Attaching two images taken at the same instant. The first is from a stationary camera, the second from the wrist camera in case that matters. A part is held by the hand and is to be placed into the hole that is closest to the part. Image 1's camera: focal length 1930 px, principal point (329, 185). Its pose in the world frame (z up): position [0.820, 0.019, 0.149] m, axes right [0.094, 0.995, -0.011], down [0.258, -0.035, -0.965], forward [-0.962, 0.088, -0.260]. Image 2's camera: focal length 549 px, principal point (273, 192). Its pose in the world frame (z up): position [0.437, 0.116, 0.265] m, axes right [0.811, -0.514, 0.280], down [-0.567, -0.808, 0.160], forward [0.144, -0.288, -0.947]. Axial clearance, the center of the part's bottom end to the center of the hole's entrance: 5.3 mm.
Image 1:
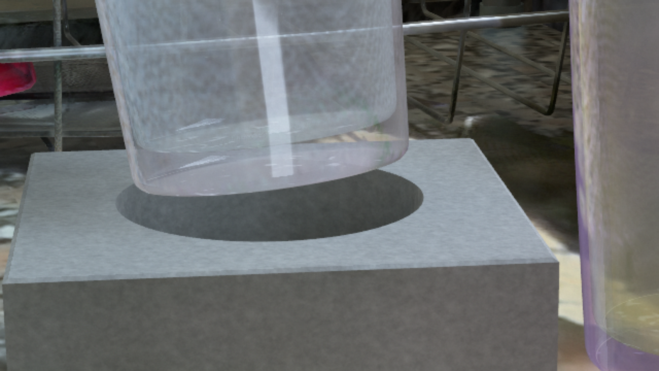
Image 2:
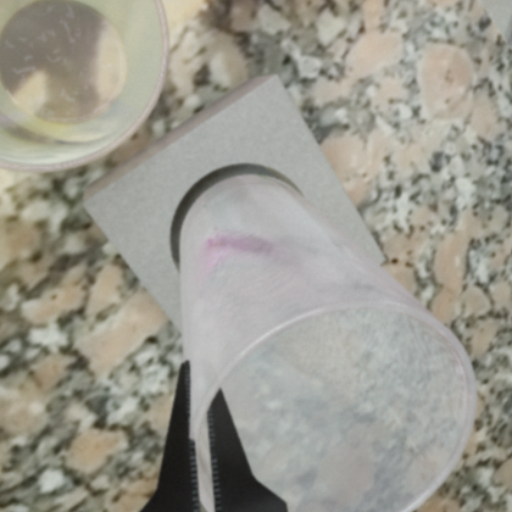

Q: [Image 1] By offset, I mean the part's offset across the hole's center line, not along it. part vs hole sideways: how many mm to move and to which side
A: 0.6 mm, left
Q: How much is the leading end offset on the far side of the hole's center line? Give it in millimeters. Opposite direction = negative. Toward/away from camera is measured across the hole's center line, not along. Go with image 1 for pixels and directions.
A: -0.6
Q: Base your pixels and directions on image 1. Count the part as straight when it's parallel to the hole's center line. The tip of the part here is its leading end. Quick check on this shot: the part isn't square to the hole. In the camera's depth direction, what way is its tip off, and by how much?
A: Toward the camera, 7°
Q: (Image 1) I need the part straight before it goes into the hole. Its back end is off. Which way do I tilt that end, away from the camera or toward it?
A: Toward the camera.
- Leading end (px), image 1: (272, 172)
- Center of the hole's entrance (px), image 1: (269, 197)
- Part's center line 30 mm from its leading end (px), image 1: (252, 21)
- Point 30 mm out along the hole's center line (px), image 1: (267, 49)
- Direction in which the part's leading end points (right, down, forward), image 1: [0.12, 0.98, 0.14]
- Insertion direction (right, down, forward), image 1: [0.01, 0.97, 0.26]
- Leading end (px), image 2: (247, 237)
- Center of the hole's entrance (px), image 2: (244, 236)
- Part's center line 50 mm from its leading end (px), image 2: (275, 296)
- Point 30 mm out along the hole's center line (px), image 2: (262, 255)
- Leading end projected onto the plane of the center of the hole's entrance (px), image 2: (244, 234)
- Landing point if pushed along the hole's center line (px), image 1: (272, 198)
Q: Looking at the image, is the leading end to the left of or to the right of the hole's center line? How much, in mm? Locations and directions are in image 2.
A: Right, 0.2 mm
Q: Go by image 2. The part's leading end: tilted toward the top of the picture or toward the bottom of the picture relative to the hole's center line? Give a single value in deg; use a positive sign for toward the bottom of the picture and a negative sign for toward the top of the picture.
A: -9
